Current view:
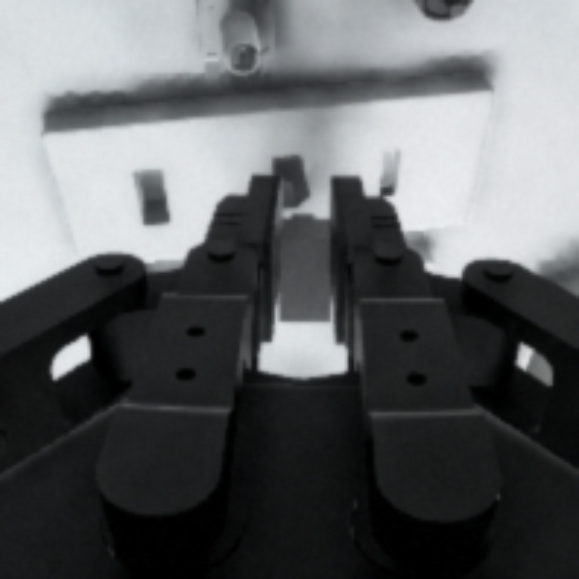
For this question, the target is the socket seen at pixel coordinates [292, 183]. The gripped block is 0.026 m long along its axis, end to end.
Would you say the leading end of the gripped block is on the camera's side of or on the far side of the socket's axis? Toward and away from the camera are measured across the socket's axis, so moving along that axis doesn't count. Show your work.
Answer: Leading end at (306, 243), socket at (292, 183)
Gap along the axis ≈ 11.0 mm
Pushed straight in, it lands at (299, 215)
Its miss has a component of 32.9 px away from the camera
Scale that way ≈ 2.64 px/mm
Offset = 32.9 / 2.64 = 12.5 mm
=> Far side
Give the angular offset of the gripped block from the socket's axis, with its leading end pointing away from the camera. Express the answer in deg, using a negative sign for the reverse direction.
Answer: 28
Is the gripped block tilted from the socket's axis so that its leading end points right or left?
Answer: Right
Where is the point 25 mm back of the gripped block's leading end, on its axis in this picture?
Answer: (304, 280)
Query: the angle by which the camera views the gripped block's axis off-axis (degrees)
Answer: 20°
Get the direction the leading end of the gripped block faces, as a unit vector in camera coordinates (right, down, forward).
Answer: [-0.01, -0.19, 0.98]
